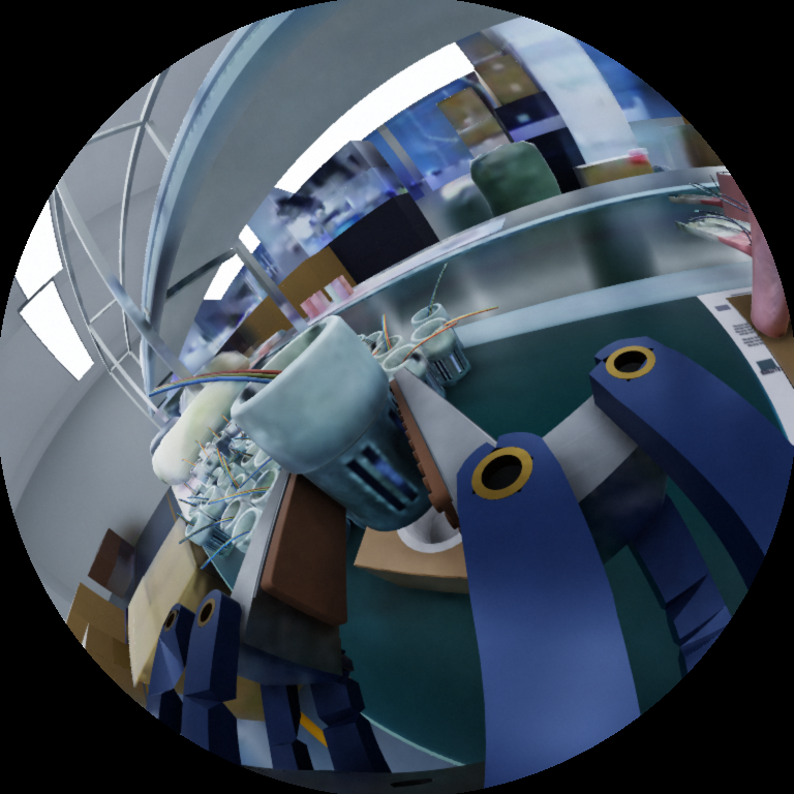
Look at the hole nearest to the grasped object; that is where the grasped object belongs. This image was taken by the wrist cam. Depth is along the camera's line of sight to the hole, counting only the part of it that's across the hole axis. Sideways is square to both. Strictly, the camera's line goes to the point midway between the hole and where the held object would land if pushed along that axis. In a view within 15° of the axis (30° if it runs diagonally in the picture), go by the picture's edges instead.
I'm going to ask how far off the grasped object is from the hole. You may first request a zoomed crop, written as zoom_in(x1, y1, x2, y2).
zoom_in(80, 170, 550, 640)
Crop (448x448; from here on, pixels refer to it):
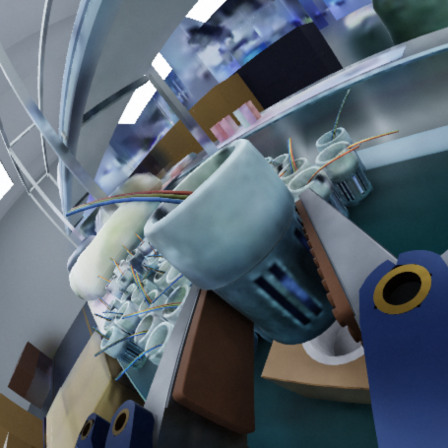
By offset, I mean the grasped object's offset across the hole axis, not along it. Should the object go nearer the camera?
No
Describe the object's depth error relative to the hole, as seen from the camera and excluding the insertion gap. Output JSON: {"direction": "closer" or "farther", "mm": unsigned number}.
{"direction": "closer", "mm": 9.2}
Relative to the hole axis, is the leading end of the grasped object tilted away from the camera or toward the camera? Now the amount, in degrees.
0°
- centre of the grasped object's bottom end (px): [303, 299]
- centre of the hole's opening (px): [341, 320]
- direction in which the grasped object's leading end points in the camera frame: [0.53, 0.70, 0.48]
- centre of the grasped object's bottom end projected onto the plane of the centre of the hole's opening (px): [346, 338]
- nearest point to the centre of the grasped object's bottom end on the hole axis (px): [300, 279]
